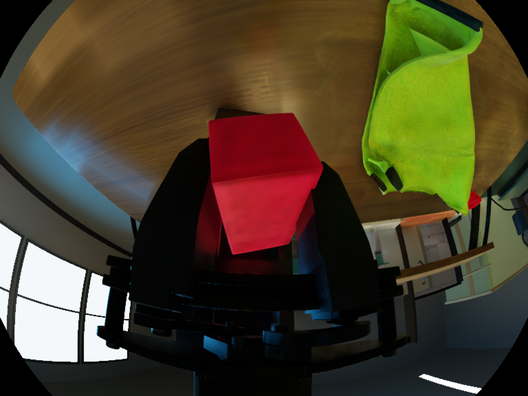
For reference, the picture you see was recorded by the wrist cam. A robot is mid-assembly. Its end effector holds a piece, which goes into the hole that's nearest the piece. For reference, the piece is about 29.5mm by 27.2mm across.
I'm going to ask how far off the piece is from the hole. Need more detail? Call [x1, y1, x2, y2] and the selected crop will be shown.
[160, 100, 360, 300]
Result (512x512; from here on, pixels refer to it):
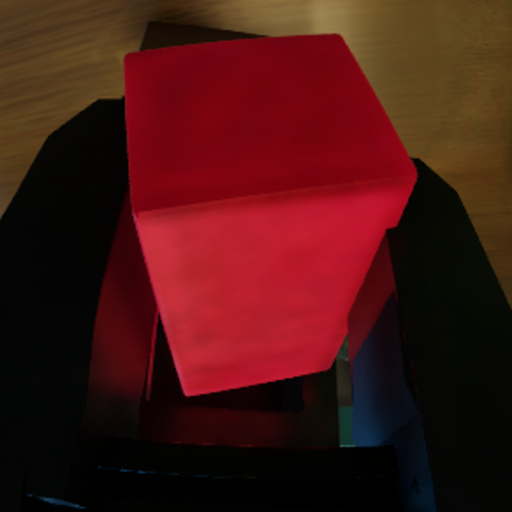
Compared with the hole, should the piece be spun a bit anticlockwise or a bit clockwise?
clockwise
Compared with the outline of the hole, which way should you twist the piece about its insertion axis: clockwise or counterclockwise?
Twist it clockwise.
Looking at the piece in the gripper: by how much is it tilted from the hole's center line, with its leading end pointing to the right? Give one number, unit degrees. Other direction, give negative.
8
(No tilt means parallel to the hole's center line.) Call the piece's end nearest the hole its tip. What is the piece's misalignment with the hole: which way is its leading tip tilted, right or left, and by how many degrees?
Right, 8 degrees
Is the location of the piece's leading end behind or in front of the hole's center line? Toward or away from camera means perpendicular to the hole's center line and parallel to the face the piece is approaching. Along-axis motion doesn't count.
Behind
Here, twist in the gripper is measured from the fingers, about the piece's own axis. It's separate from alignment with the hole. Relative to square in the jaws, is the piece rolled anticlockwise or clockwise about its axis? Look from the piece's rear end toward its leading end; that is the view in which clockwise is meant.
Anticlockwise
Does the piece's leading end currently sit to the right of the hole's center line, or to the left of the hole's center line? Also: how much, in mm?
Right, 2 mm
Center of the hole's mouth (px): (228, 340)
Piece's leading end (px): (245, 324)
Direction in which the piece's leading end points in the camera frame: [-0.05, 0.54, 0.84]
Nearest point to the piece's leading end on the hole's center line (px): (230, 334)
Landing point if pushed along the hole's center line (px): (242, 330)
